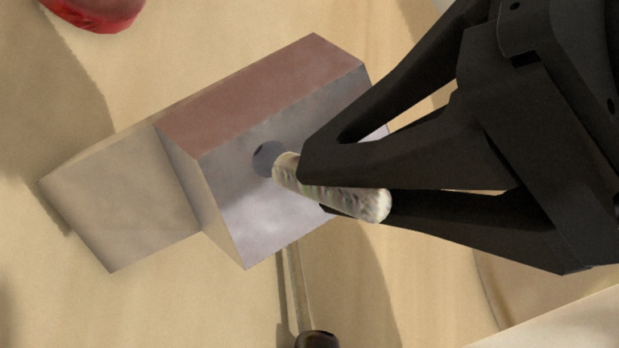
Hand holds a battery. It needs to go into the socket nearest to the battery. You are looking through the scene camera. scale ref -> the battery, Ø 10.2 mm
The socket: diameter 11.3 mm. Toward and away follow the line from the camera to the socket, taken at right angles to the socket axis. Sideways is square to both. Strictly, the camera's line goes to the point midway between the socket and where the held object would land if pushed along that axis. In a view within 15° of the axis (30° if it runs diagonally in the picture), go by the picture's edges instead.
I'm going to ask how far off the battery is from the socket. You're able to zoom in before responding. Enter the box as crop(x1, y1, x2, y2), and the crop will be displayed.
crop(210, 70, 410, 270)
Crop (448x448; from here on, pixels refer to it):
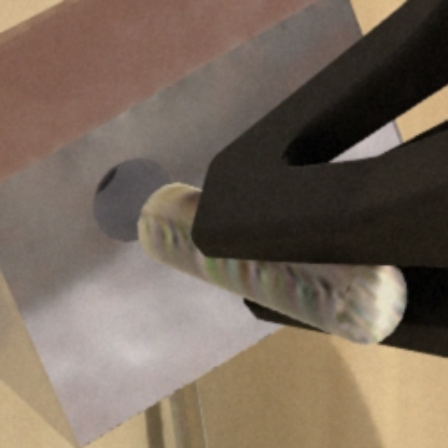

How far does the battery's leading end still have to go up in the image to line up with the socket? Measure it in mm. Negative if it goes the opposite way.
-0.4

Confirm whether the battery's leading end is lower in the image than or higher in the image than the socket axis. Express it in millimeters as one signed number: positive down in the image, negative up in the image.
-0.4

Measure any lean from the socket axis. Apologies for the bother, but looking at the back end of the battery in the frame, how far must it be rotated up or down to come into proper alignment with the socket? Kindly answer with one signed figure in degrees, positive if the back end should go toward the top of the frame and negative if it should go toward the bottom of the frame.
-9.5°

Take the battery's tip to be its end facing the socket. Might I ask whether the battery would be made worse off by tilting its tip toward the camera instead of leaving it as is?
Yes

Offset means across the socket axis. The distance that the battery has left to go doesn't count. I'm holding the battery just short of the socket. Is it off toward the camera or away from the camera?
It's off toward the camera.

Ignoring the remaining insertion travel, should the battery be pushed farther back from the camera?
Yes.

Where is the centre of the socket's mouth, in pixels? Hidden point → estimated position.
[133, 200]

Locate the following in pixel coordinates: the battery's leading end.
[165, 220]

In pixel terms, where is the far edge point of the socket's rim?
[163, 223]

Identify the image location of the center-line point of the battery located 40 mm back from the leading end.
[354, 295]

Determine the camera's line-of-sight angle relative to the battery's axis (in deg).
36.4°

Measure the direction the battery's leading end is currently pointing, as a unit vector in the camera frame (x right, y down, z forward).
[-0.56, -0.22, 0.80]

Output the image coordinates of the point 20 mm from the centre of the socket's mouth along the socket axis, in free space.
[200, 252]

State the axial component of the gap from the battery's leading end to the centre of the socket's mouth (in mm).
14.5 mm

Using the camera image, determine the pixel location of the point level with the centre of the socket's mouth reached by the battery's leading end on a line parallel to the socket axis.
[117, 183]

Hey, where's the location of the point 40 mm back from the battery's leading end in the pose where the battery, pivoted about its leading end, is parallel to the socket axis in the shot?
[311, 333]

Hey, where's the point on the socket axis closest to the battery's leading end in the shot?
[181, 237]
